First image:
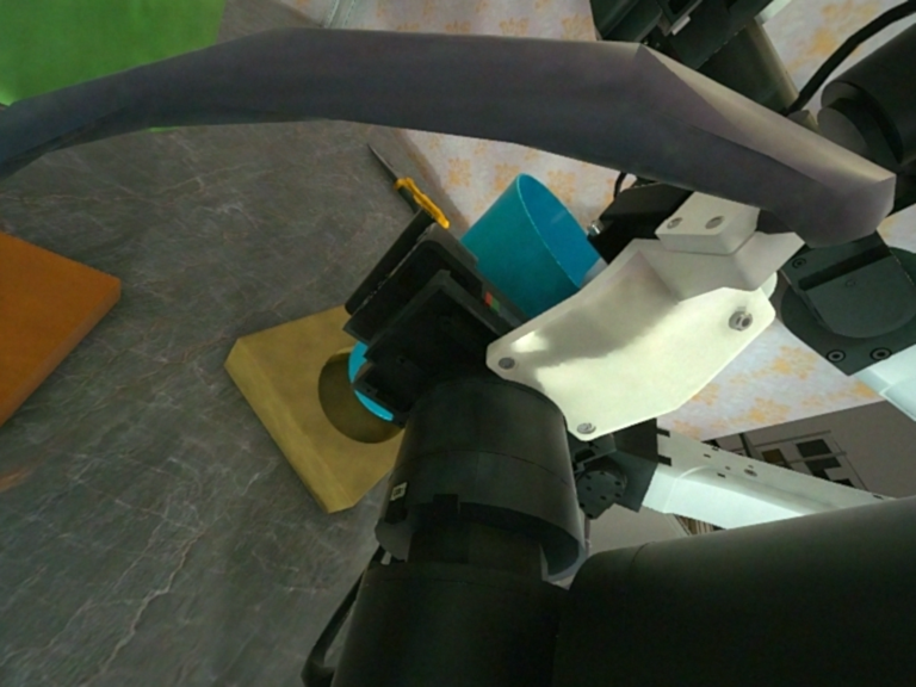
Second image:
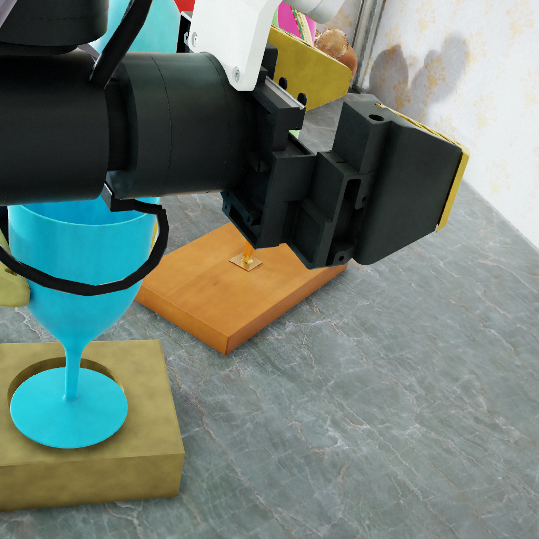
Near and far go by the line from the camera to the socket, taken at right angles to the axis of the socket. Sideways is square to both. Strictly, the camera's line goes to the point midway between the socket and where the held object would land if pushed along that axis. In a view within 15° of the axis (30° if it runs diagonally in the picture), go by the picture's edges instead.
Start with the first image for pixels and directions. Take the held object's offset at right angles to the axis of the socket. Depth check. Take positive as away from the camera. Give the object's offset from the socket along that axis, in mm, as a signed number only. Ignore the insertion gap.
+21.2
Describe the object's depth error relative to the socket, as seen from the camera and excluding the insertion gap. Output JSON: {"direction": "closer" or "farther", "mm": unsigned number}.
{"direction": "farther", "mm": 21.2}
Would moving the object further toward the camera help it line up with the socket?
Yes
